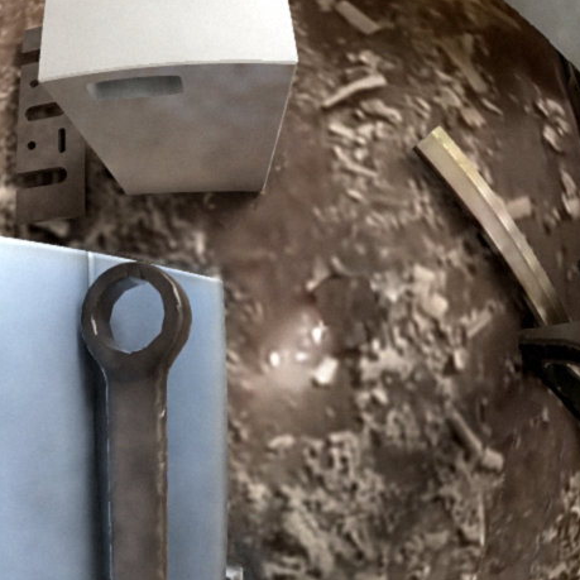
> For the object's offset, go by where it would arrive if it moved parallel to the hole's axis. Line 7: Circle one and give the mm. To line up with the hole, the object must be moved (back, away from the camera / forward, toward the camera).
Back, away from the camera, 8.2 mm

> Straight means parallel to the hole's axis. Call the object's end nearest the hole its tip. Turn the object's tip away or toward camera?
toward

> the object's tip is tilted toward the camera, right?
no
